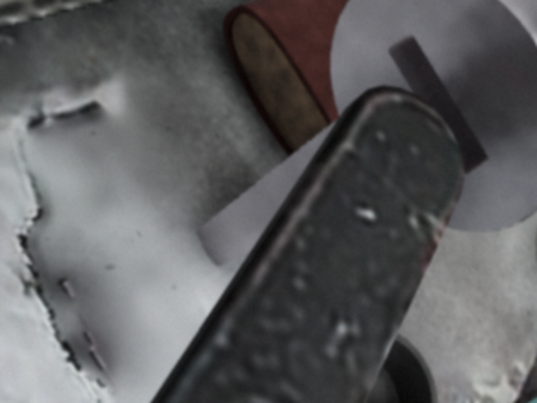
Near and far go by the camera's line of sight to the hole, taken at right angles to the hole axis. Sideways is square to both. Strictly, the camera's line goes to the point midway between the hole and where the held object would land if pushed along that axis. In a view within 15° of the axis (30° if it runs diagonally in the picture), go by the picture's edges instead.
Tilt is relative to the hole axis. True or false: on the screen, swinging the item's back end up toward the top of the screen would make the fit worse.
False
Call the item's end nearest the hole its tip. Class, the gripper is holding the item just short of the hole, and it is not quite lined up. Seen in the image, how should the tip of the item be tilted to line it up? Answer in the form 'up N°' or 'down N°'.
down 18°
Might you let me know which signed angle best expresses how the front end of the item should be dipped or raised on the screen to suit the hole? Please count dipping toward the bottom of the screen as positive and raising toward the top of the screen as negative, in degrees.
+18°
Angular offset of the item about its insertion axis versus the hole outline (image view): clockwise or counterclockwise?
counterclockwise
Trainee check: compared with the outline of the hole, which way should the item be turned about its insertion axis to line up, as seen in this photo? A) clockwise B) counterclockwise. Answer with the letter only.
A
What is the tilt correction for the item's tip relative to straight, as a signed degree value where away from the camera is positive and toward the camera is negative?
-7°
